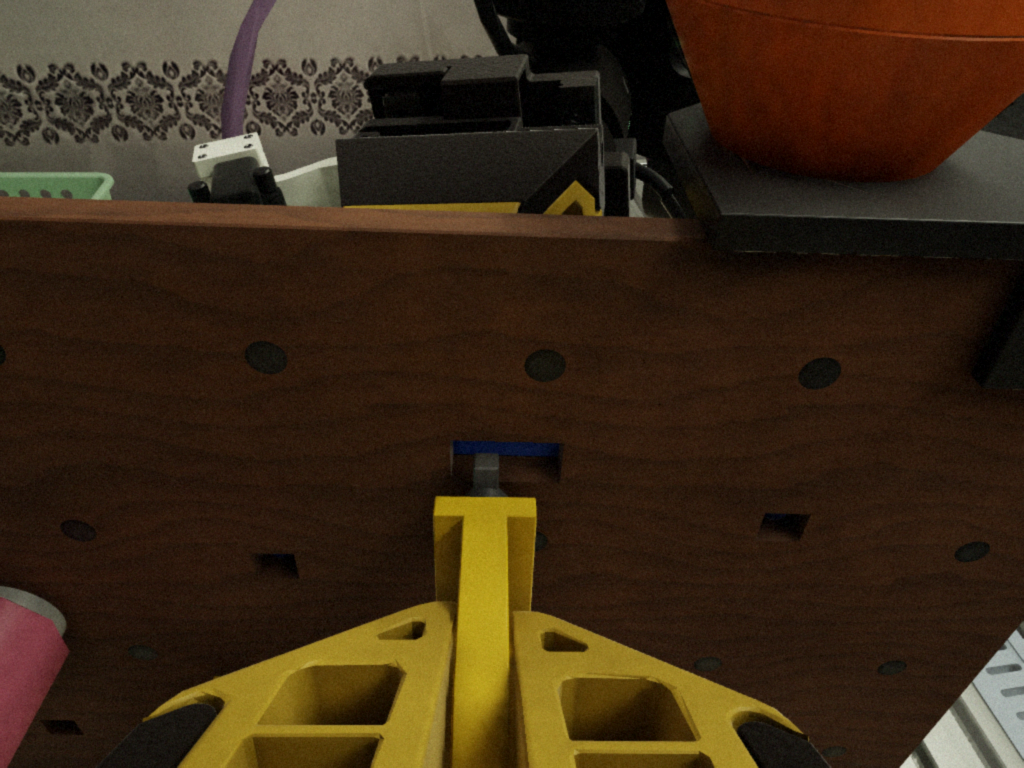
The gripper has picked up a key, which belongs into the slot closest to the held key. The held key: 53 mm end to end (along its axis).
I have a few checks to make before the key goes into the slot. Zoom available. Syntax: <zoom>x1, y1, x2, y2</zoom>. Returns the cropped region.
<zoom>250, 308, 710, 768</zoom>
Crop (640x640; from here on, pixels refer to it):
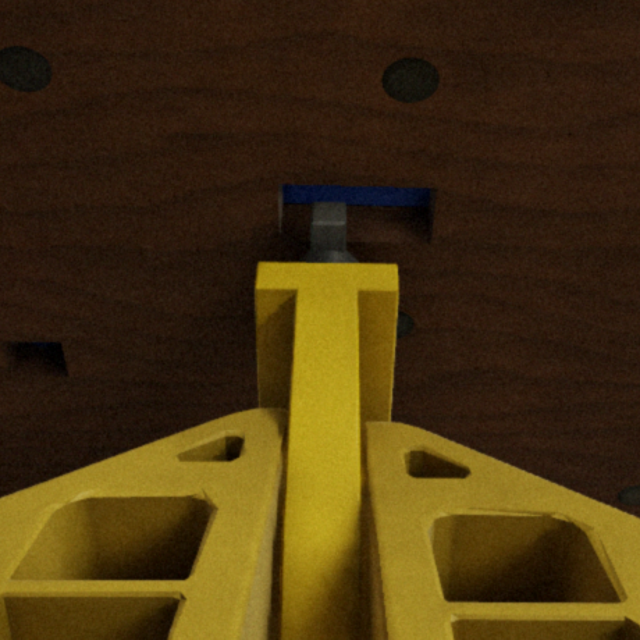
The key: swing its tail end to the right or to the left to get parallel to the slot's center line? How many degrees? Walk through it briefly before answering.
Leading end at [328, 253]
30 mm back along its center line: [323, 466]
If it were straight, that would be at [319, 488]
The difference has a component of 4.3 px to the right
At about 10.57 px/mm, that's 4.3 / 10.57 = 0.4 mm
Its tail end leans asin(0.4 / 30) = 1° that way, so its leading end points to the left
So: Left, 1°
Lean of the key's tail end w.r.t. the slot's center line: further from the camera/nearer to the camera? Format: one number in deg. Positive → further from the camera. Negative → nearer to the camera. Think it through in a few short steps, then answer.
Leading end at [328, 253]
30 mm back along its center line: [323, 466]
If it were straight, that would be at [319, 488]
The difference has a component of 20.0 px nearer to the camera
At about 5.69 px/mm, that's 20.0 / 5.69 = 3.5 mm
Its tail end leans asin(3.5 / 30) = 7° that way, so its leading end points further from the camera
So: -7
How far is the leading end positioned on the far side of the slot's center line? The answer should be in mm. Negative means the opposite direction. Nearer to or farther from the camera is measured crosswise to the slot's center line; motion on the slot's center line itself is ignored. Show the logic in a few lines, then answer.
Leading end at [328, 253], slot at [356, 214]
Gap along the axis ≈ 1.5 mm
Pushed straight in, it lands at [328, 244]
Its miss has a component of 31.0 px further from the camera
Scale that way ≈ 5.89 px/mm
Offset = 31.0 / 5.89 = 5.3 mm
So: 5.3
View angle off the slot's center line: 46°
